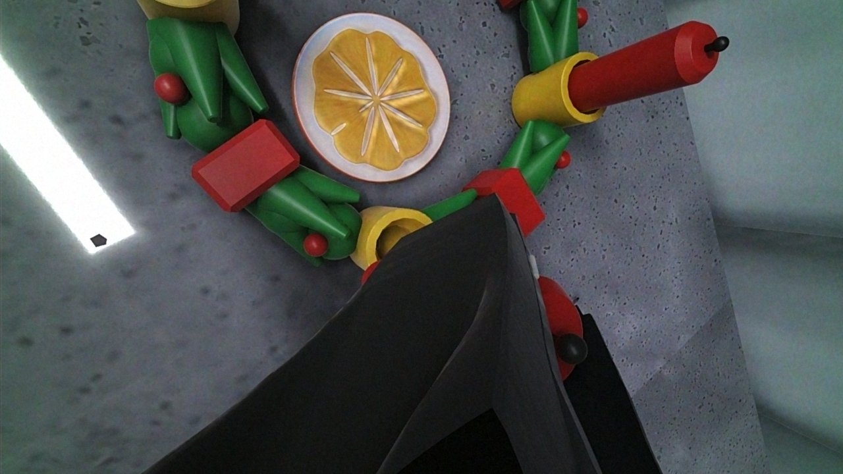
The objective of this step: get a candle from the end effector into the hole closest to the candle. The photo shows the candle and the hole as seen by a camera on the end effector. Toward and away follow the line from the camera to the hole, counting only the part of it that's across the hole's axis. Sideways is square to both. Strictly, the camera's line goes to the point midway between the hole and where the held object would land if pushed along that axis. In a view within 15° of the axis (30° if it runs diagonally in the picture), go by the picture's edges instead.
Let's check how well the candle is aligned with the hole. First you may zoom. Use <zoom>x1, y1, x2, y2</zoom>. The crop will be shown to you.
<zoom>270, 200, 460, 390</zoom>
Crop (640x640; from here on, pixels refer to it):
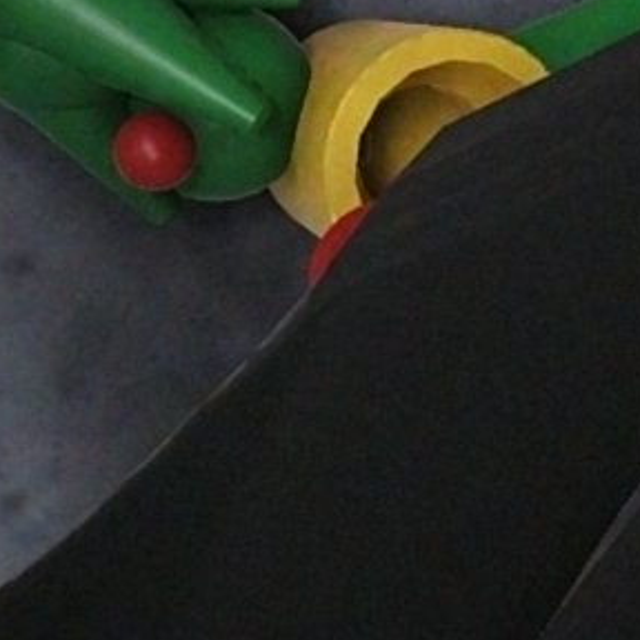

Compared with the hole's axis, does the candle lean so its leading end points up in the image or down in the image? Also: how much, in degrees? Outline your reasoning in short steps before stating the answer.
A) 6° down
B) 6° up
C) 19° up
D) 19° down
Leading end at [375, 275]
10 mm back along its center line: [422, 291]
If it were straight, that would be at [416, 304]
The difference has a component of 14.0 px up in the image
At about 13.64 px/mm, that's 14.0 / 13.64 = 1.0 mm
Its rear end leans asin(1.0 / 10) = 6° that way, so its leading end points down in the image
=> A

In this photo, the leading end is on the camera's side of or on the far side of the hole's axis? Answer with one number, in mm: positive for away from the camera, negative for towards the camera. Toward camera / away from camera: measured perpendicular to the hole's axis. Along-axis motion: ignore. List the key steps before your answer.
Leading end at [375, 275], hole at [458, 166]
Gap along the axis ≈ 5.4 mm
Pushed straight in, it lands at [356, 261]
Its miss has a component of 45.5 px towards the camera
Scale that way ≈ 10.76 px/mm
Offset = 45.5 / 10.76 = 4.2 mm
=> -4.2

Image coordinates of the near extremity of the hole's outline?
[369, 117]

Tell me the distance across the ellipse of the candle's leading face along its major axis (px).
151 px

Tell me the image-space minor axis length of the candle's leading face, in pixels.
138 px

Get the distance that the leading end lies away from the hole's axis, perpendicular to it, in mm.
12.1 mm
